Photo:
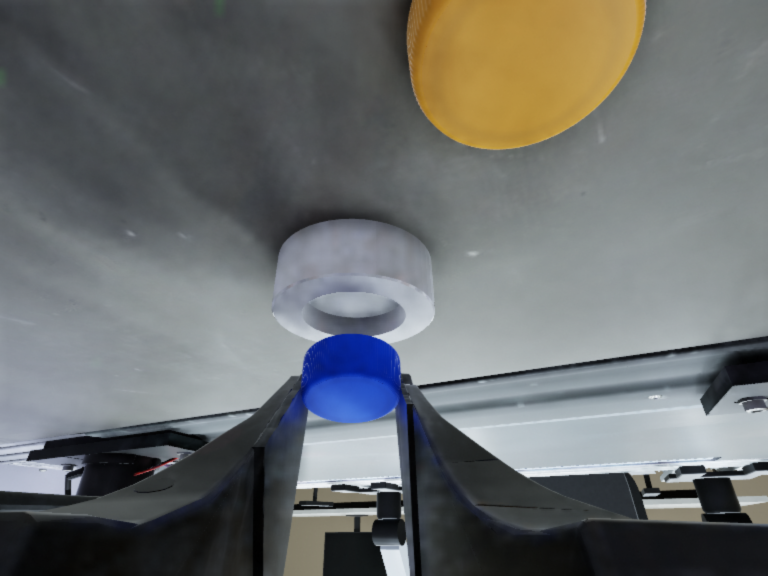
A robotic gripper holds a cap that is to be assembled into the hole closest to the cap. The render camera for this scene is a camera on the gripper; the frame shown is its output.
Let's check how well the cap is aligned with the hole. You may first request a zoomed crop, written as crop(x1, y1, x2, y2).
crop(250, 250, 470, 470)
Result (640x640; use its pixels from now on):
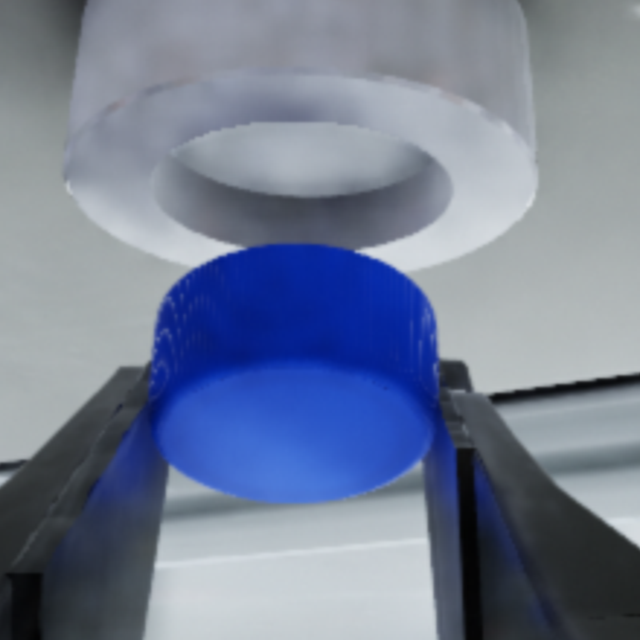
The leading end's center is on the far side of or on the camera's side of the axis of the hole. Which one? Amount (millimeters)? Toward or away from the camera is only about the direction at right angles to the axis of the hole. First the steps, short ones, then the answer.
Leading end at [297, 332], hole at [302, 194]
Gap along the axis ≈ 15.8 mm
Pushed straight in, it lands at [301, 203]
Its miss has a component of 9.5 px away from the camera
Scale that way ≈ 3.71 px/mm
Offset = 9.5 / 3.71 = 2.6 mm
=> 2.6 mm to the far side
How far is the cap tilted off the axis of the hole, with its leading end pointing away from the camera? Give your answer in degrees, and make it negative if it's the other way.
16
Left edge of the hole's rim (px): [150, 190]
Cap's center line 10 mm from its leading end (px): [294, 410]
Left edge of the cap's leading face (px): [155, 329]
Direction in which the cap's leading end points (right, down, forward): [-0.03, -0.70, 0.71]
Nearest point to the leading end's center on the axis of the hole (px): [298, 324]
